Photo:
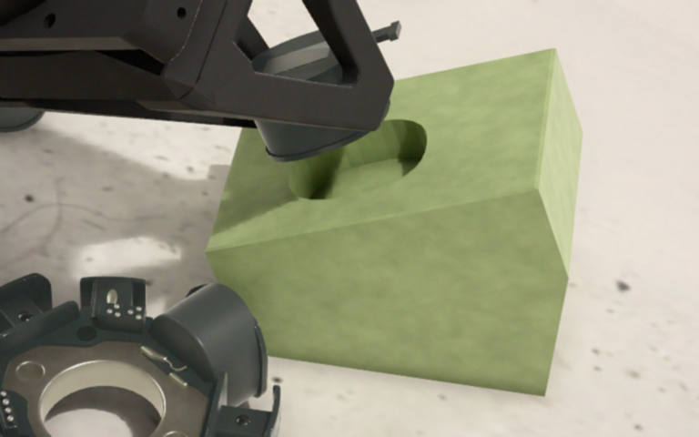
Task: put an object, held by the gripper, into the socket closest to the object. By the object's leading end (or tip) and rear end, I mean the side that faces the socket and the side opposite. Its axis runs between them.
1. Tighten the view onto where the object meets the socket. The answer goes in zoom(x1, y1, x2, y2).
zoom(190, 0, 480, 290)
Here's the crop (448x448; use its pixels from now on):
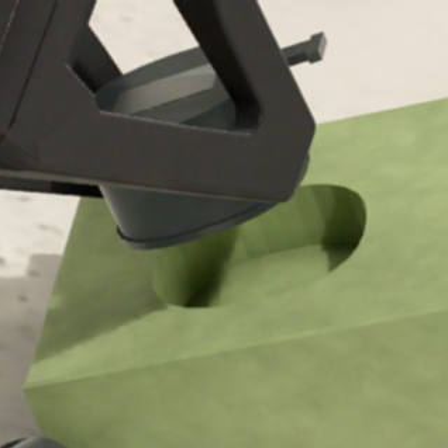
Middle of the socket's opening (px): (259, 245)
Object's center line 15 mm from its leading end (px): (178, 118)
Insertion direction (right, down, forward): [0.31, 0.79, 0.53]
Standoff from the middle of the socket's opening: 13 mm
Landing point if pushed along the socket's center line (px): (240, 259)
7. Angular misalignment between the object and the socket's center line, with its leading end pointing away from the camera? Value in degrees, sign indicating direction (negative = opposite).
-7
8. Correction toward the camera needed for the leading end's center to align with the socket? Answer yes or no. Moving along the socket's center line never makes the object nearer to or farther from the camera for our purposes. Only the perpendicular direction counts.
No
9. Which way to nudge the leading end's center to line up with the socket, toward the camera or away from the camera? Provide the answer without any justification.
Away
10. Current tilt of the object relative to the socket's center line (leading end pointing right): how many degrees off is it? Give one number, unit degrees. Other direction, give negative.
4
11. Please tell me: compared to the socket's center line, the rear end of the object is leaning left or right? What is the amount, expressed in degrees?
4 degrees left
